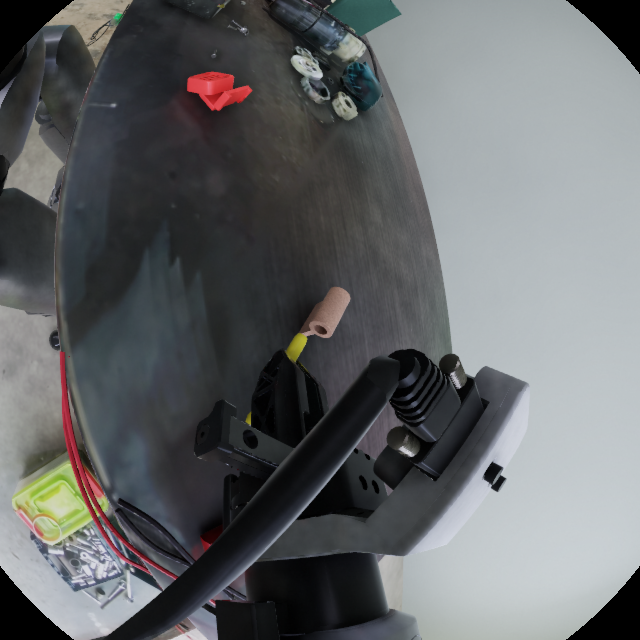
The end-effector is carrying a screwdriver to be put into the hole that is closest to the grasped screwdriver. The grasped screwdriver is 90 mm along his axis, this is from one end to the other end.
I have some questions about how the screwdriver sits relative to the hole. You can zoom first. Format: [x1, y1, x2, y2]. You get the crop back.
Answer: [240, 300, 340, 400]
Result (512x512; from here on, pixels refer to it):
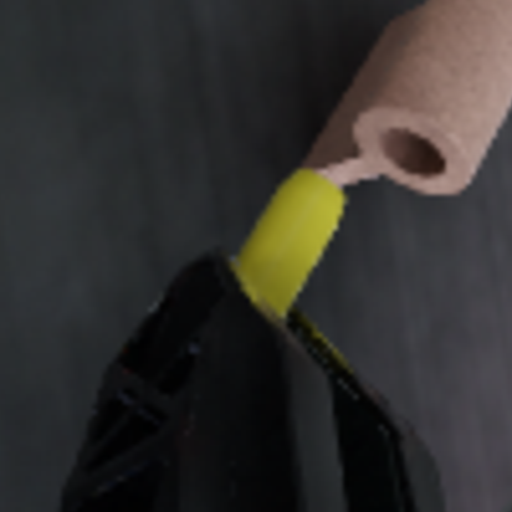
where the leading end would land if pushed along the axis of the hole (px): (365, 110)
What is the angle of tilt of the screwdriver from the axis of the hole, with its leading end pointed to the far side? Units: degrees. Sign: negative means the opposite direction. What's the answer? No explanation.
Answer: -11
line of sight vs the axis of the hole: 59°
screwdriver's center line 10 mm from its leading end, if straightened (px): (282, 250)
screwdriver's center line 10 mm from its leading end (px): (279, 254)
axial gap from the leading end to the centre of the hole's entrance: 12.5 mm
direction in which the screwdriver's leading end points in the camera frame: [0.47, -0.80, 0.38]
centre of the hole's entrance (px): (411, 153)
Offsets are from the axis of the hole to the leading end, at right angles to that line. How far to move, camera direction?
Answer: 3.5 mm away from the camera.
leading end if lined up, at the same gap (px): (368, 228)
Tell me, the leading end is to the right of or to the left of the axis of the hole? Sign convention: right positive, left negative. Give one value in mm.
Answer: -7.7
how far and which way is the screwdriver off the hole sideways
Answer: 7.7 mm left
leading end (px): (320, 185)
